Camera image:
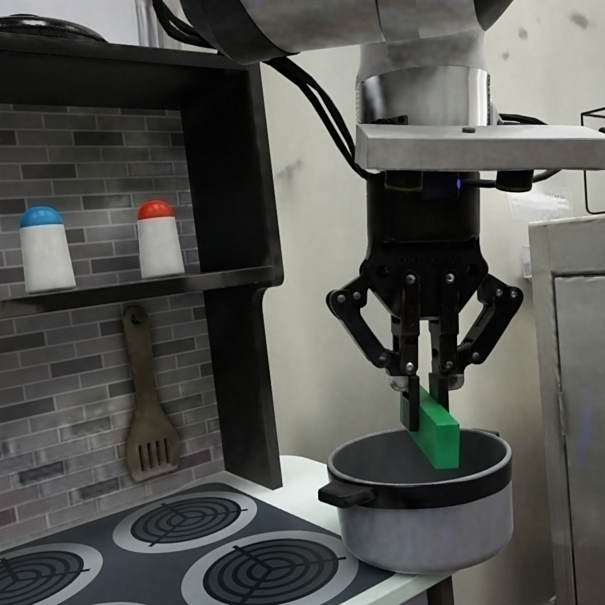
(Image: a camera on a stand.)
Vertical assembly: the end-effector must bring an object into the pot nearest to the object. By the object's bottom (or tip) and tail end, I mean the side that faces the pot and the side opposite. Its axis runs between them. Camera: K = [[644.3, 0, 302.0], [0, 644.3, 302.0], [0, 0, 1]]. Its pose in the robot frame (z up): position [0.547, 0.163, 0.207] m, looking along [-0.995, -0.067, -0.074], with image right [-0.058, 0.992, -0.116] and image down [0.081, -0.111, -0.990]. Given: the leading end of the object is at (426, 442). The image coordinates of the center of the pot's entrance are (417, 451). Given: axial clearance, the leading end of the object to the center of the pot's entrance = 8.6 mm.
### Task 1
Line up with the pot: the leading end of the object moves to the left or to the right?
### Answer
Left
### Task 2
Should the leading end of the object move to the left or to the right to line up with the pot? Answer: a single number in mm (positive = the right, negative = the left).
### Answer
-7
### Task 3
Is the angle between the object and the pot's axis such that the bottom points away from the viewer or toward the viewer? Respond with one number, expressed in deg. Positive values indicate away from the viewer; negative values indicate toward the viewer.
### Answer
4
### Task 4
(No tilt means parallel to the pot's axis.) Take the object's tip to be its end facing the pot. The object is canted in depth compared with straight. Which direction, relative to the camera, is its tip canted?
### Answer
Away from the camera
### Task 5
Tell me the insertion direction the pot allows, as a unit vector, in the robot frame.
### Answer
[0.00, 0.00, -1.00]
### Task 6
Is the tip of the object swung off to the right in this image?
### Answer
No.
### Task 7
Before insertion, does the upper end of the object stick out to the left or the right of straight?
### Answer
right
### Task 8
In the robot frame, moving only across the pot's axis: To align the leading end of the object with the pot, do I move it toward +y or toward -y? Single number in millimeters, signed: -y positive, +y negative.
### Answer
6
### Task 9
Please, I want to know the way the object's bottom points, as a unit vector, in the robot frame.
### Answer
[-0.07, -0.10, -0.99]
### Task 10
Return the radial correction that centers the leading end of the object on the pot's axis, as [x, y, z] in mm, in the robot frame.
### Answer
[-8.3, -6.1, 0.0]
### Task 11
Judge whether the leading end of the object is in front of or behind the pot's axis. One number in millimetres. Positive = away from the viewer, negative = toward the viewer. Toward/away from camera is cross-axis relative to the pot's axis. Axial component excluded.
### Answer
-8
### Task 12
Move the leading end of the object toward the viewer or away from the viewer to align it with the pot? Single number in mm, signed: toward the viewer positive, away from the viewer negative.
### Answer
-8
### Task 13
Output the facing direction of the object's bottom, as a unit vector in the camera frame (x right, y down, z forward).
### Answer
[0.02, 0.99, 0.15]
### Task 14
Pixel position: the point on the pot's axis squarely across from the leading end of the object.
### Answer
(415, 439)
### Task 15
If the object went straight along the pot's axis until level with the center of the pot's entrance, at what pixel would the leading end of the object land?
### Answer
(427, 454)
